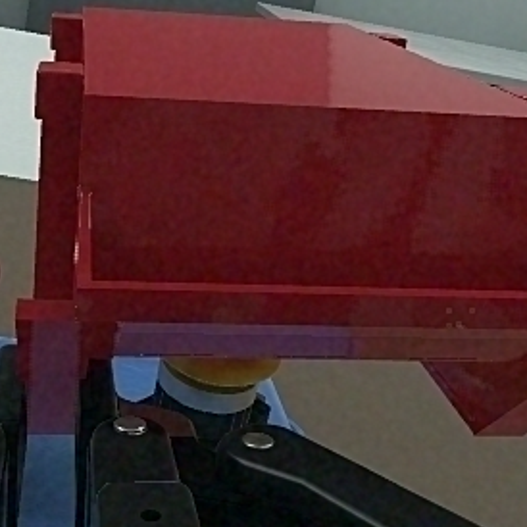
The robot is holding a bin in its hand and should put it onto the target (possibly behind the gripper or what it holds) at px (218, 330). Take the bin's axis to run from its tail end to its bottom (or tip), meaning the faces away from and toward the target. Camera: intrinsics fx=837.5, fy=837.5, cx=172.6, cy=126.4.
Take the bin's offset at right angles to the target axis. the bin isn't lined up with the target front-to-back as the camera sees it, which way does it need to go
forward, toward the camera

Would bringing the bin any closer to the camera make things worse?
No

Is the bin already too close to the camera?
No

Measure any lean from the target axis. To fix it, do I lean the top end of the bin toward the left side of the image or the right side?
Right side

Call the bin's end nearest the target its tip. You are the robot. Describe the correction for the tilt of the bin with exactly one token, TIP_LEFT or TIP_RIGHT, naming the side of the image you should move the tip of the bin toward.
TIP_LEFT
